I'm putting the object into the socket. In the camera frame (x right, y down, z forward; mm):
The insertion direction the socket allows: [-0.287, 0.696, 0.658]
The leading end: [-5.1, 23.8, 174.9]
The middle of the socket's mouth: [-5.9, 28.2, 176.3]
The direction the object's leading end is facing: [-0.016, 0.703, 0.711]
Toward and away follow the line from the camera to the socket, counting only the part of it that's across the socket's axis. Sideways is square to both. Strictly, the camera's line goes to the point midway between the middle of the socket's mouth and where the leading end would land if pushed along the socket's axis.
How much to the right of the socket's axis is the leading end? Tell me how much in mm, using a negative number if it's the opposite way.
-1.0
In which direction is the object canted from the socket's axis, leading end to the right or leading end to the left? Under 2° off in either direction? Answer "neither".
Right
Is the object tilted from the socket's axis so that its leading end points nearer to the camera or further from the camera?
Further
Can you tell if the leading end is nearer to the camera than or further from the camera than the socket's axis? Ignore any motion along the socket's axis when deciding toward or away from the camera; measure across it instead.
Further
